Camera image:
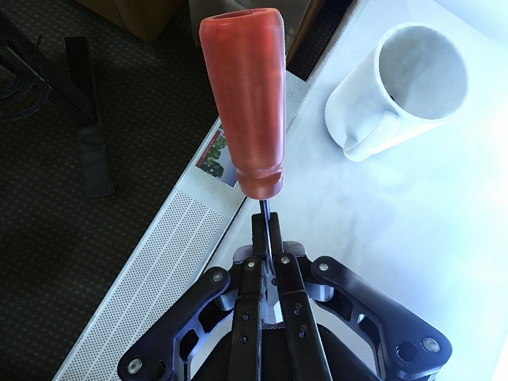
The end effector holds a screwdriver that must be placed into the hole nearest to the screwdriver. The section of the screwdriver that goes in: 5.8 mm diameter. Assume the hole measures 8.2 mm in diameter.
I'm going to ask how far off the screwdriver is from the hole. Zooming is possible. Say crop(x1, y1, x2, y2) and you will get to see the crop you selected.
crop(230, 210, 330, 310)
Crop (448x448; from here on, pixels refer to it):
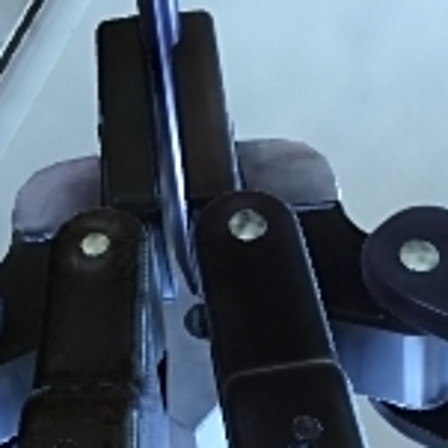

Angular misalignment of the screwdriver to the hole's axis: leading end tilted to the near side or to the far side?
Far side

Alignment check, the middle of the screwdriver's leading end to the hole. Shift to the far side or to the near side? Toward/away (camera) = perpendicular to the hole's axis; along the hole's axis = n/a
Near side

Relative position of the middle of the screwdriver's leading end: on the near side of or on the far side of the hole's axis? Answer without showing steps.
Far side

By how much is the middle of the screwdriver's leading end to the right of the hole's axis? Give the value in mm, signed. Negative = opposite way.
-2.0

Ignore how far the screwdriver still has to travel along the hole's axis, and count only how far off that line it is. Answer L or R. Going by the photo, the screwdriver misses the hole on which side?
L

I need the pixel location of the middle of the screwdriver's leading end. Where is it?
(196, 290)

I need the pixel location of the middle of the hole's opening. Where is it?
(212, 319)

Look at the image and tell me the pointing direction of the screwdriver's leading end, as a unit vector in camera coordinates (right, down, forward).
[0.13, 0.77, 0.62]

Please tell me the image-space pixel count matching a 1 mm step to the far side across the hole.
4.1

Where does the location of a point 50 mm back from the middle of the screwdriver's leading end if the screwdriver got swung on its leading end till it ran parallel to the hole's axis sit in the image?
(155, 52)

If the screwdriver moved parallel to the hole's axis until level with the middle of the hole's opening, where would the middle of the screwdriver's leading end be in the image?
(199, 312)
